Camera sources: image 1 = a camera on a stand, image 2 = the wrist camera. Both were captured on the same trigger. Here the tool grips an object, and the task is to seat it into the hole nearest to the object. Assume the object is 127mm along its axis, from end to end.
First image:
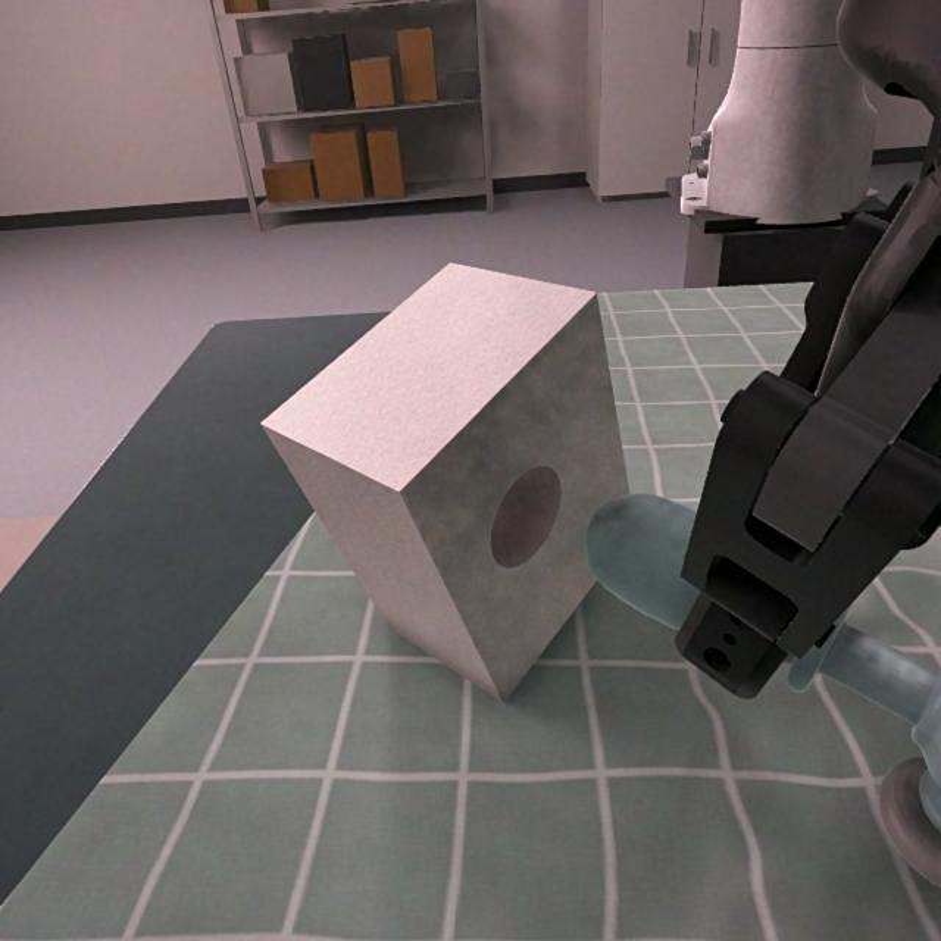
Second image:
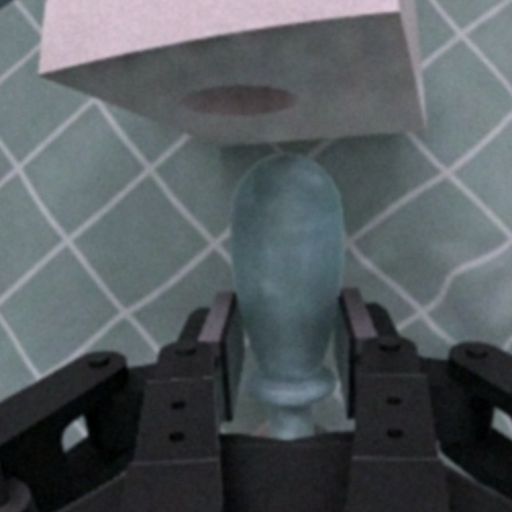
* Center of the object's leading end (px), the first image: (593, 521)
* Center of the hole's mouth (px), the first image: (527, 517)
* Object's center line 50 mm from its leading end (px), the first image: (758, 609)
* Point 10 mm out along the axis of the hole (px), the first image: (555, 530)
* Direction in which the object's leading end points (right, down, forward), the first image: [-0.74, -0.41, 0.53]
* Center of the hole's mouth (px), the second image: (239, 101)
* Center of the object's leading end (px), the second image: (284, 153)
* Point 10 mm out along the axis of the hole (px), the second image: (239, 137)
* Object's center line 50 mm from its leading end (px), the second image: (289, 331)
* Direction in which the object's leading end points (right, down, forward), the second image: [-0.03, -1.00, -0.06]
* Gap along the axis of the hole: 14.3 mm
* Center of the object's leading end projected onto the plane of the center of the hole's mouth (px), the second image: (283, 102)
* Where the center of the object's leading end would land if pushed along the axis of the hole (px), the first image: (553, 504)
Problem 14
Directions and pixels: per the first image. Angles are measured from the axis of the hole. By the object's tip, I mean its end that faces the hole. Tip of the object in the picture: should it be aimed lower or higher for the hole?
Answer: lower
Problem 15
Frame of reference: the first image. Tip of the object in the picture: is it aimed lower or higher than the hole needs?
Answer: higher
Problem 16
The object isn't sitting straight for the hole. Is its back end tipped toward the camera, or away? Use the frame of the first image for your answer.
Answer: Away
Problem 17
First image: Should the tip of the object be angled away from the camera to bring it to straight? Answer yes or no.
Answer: yes
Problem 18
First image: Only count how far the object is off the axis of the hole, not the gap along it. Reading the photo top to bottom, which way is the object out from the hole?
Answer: Toward the top
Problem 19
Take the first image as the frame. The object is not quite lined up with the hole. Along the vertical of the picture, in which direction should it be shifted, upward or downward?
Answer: Downward
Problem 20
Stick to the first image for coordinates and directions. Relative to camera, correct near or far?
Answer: Near
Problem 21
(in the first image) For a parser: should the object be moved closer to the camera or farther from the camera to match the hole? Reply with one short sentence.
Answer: It should be moved closer to the camera.
